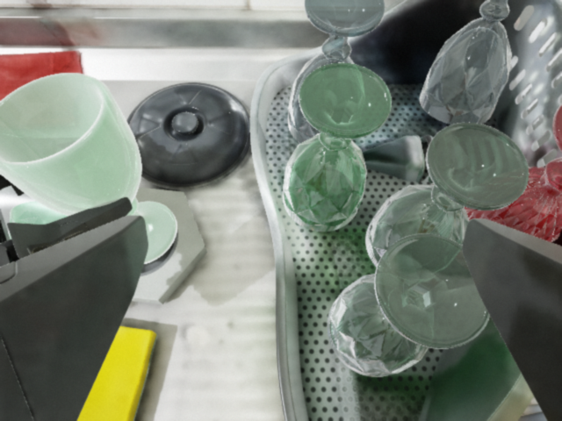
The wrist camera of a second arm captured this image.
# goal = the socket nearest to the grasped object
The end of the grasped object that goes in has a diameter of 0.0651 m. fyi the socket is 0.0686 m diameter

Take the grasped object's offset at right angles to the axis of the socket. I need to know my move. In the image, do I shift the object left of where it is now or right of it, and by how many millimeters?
Left of it, 6.0 mm

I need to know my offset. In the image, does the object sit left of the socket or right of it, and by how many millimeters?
Right of it, 6.0 mm

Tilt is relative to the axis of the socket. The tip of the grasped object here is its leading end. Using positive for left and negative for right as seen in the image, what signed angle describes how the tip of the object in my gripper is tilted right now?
-8°

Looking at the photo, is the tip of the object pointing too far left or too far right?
It's pointing too far right.

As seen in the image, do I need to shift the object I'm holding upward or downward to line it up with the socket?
downward

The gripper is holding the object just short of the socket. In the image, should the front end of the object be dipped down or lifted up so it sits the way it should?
up

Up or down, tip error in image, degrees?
Down 7°
